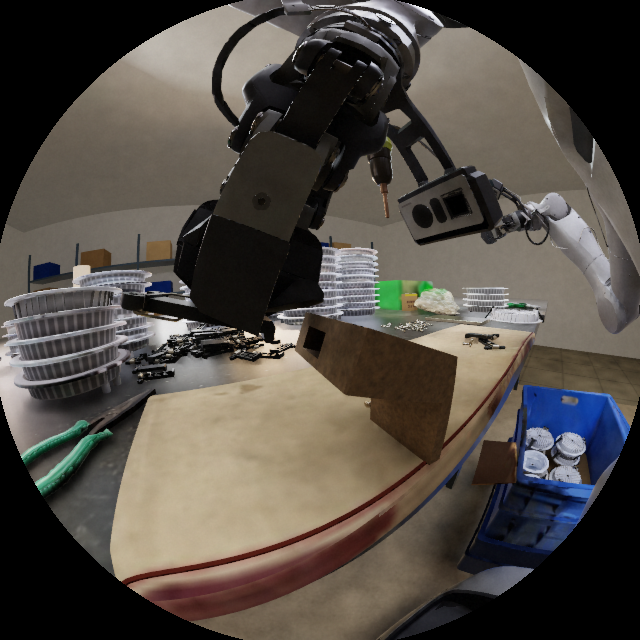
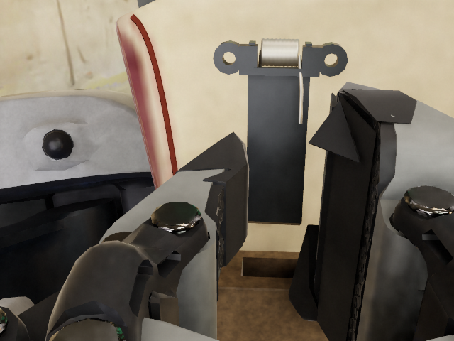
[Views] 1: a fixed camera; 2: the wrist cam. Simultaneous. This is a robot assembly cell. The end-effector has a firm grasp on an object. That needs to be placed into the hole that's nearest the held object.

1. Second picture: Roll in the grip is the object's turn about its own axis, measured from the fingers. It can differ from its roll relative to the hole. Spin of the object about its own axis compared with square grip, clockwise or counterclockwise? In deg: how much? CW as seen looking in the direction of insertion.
clockwise, 1°

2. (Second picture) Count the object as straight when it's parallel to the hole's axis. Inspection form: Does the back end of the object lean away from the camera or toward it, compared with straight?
The back end leans 5° away from the camera.

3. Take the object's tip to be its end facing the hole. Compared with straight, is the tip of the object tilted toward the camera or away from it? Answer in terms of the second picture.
The tip is tilted 5° toward the camera.

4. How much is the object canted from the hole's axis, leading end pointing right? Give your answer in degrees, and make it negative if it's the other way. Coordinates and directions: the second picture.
-1

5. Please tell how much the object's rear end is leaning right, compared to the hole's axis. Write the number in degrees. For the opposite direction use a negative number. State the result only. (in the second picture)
1
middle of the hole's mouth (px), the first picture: (313, 340)
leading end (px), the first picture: (271, 329)
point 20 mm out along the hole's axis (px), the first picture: (259, 326)
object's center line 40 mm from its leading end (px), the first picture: (158, 307)
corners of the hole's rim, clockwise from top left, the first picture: (309, 325), (325, 332), (317, 359), (302, 347)
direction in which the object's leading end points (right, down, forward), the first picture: [0.91, 0.18, 0.37]
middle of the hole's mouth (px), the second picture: (271, 267)
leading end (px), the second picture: (273, 221)
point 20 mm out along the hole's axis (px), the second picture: (273, 207)
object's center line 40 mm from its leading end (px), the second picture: (279, 75)
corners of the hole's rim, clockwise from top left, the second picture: (242, 257), (300, 259), (302, 278), (240, 276)
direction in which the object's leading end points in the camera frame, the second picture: [0.00, 0.93, 0.37]
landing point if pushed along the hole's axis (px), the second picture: (272, 267)
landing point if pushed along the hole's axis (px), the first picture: (313, 340)

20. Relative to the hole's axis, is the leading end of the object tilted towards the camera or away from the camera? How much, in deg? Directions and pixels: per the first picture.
towards, 1°
